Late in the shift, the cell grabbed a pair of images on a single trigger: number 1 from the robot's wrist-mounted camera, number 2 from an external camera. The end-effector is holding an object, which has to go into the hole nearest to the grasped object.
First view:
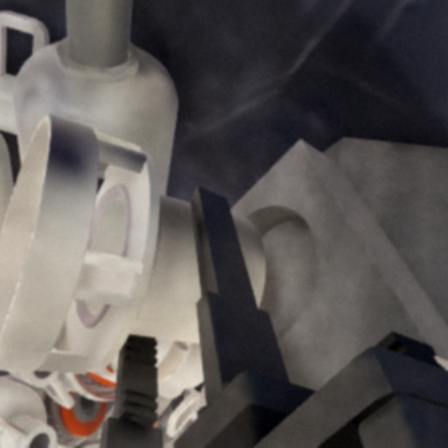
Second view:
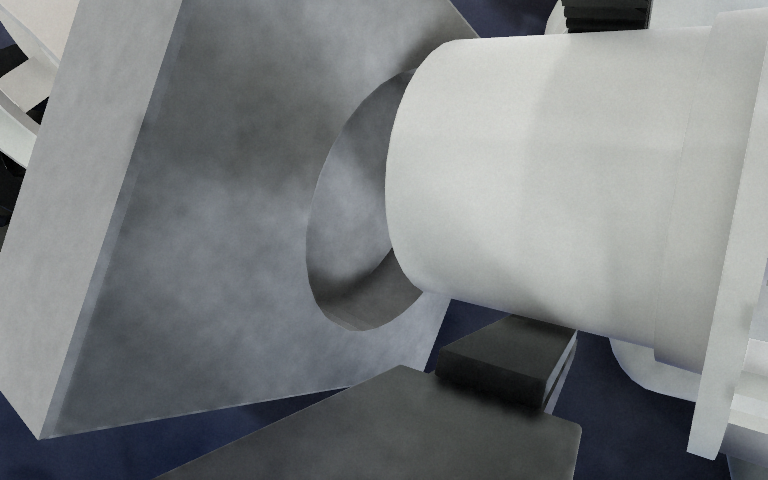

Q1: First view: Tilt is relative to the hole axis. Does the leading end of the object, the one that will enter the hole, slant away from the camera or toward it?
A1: toward

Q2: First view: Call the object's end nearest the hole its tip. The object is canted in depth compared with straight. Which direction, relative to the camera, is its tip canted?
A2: Toward the camera

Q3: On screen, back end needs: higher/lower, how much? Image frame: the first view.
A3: Higher, 7°

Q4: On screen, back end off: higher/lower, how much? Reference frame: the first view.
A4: Lower, 7°

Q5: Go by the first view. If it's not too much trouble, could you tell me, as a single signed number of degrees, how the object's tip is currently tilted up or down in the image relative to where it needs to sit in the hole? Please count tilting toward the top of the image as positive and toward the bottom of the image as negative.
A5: +7°

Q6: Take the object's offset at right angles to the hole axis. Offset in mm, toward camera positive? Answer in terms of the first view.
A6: -9 mm

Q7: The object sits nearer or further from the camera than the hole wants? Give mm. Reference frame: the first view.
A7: Further, 9 mm.

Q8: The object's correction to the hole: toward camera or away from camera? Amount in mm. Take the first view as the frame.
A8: Toward camera, 9 mm.

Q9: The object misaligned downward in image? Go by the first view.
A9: Yes
